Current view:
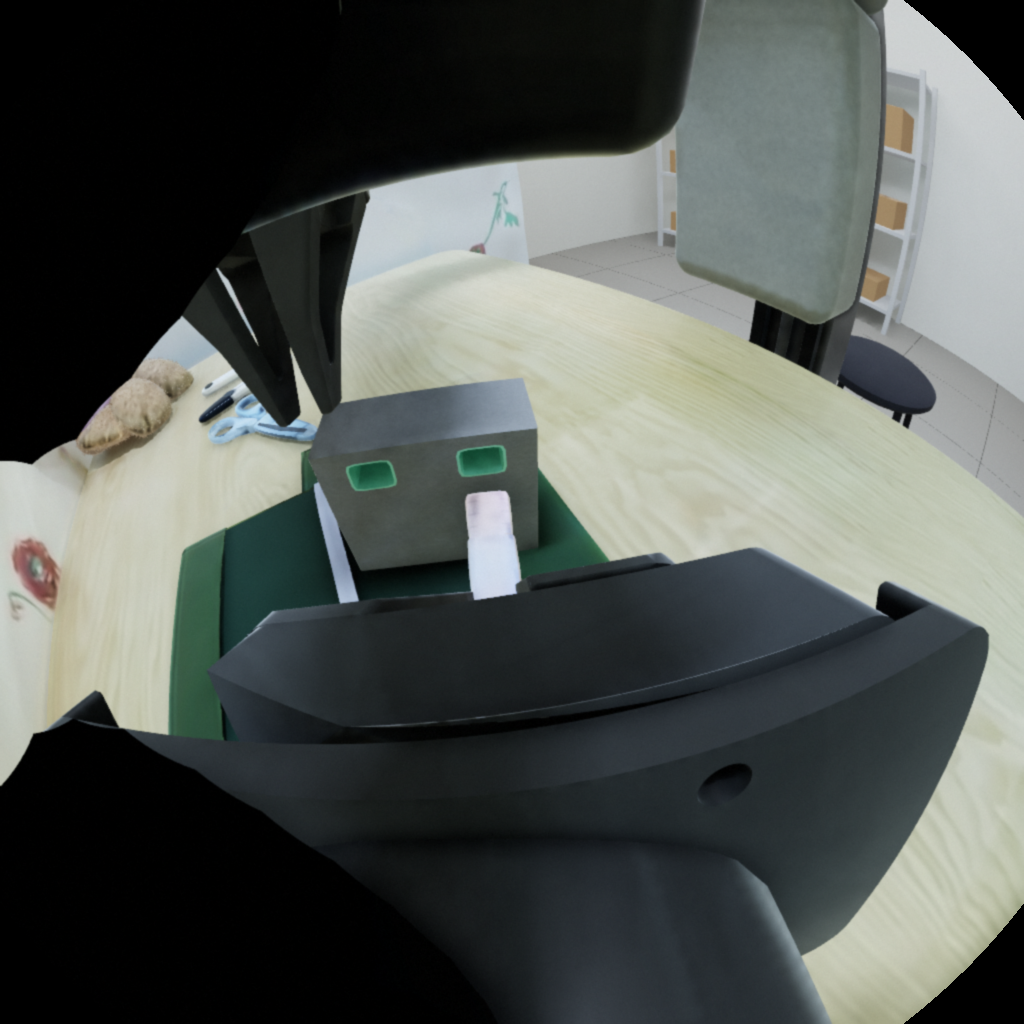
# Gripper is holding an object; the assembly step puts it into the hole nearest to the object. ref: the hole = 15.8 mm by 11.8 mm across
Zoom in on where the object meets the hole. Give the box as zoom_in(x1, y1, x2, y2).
zoom_in(350, 420, 580, 650)
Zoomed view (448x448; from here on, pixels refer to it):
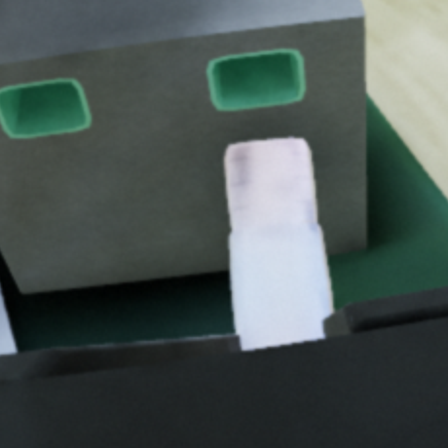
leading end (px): (266, 150)
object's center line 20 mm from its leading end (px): (276, 243)
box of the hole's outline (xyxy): [210, 50, 301, 109]
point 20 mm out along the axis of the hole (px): (266, 157)
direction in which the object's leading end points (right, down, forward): [-0.11, -0.77, 0.63]
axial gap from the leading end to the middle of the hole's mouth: 1.4 cm
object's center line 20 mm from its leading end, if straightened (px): (278, 237)
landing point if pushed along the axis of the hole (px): (260, 97)

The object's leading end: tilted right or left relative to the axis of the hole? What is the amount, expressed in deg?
1.1° right

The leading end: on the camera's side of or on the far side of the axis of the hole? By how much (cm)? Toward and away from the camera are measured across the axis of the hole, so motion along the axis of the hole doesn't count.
0.4 cm to the far side

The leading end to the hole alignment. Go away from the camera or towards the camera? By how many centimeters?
0.4 cm towards

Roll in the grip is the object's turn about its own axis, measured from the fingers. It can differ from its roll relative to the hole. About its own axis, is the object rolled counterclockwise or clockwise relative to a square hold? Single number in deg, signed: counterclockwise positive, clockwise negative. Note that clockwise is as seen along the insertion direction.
-5.7

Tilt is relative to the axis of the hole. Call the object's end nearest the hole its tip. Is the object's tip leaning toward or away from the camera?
It's leaning toward the camera.

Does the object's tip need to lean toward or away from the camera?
It needs to lean away from the camera.
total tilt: 4.1°
